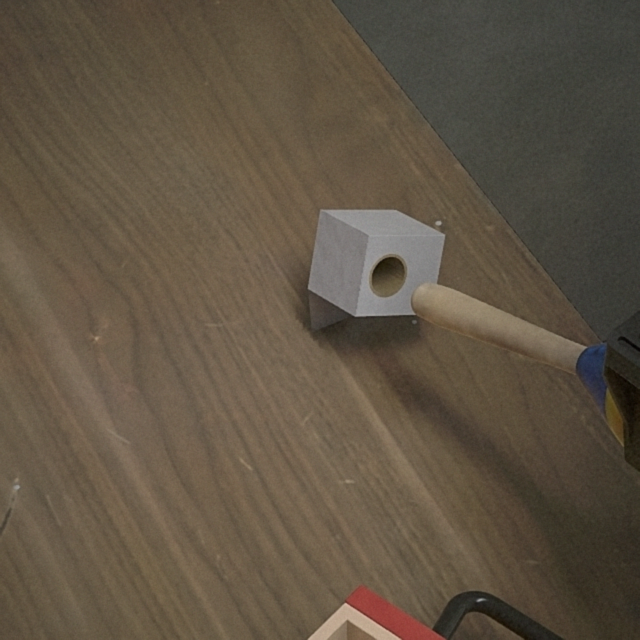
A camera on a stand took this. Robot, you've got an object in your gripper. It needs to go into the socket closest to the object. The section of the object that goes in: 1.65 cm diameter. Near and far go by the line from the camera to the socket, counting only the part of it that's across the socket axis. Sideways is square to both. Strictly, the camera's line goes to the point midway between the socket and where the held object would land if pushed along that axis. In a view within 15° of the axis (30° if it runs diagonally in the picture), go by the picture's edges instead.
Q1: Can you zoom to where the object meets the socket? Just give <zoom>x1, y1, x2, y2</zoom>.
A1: <zoom>300, 200, 540, 440</zoom>
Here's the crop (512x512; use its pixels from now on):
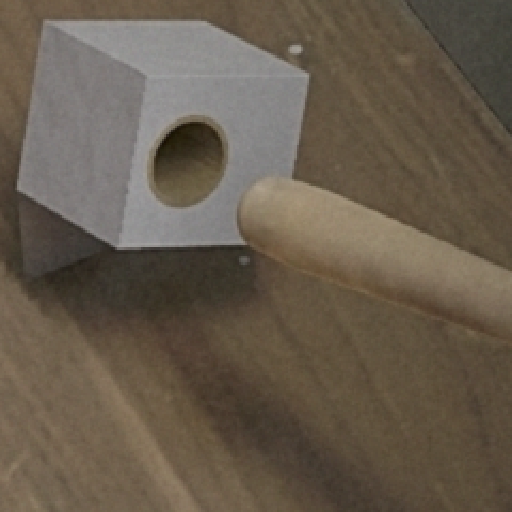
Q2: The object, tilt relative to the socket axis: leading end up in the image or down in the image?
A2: down
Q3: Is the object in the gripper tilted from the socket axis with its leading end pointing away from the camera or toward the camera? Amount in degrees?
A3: toward, 5°
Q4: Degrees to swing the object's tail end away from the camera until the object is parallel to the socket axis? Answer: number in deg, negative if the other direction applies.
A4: -5
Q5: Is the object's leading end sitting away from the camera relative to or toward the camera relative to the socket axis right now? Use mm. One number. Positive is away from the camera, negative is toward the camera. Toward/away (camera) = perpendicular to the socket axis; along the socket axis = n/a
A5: -4.7
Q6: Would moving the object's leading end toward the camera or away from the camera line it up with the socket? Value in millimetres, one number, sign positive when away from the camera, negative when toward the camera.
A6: 4.7
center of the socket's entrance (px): (188, 161)
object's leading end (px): (257, 208)
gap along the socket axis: 32.4 mm
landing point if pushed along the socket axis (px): (168, 159)
